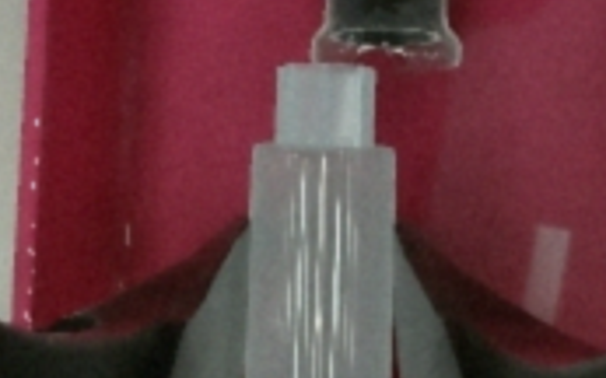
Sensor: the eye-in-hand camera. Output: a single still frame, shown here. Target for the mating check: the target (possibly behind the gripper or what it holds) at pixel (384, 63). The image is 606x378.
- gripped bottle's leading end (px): (326, 68)
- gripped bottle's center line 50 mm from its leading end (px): (320, 268)
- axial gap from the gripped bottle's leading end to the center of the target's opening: 2 mm
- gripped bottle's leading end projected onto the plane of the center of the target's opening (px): (326, 60)
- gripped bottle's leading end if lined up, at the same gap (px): (384, 71)
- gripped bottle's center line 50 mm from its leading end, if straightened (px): (320, 268)

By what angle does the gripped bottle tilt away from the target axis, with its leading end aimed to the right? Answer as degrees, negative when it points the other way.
0

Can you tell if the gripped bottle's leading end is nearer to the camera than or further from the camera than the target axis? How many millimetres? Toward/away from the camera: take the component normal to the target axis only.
Can't tell exactly from this view: somewhere between 18 mm nearer and 11 mm further. A closer look or another angle would help.
